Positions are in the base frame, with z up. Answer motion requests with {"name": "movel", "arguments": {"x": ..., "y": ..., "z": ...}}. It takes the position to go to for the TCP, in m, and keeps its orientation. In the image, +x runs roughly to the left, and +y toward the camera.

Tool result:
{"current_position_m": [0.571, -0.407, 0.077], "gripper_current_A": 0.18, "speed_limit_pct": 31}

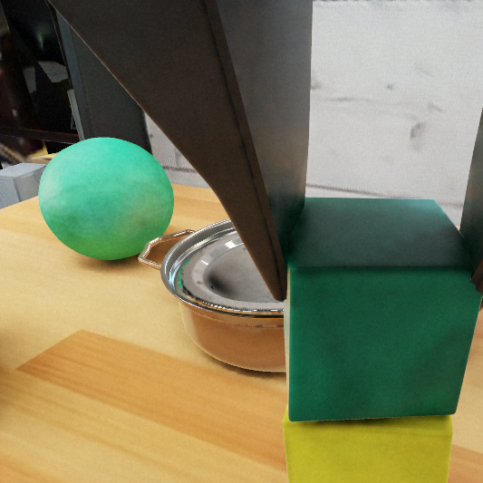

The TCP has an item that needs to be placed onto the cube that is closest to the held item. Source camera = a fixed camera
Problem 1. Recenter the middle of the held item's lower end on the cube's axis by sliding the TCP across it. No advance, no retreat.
{"name": "movel", "arguments": {"x": 0.569, "y": -0.407, "z": 0.077}}
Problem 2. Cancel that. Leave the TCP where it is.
{"name": "movel", "arguments": {"x": 0.571, "y": -0.407, "z": 0.077}}
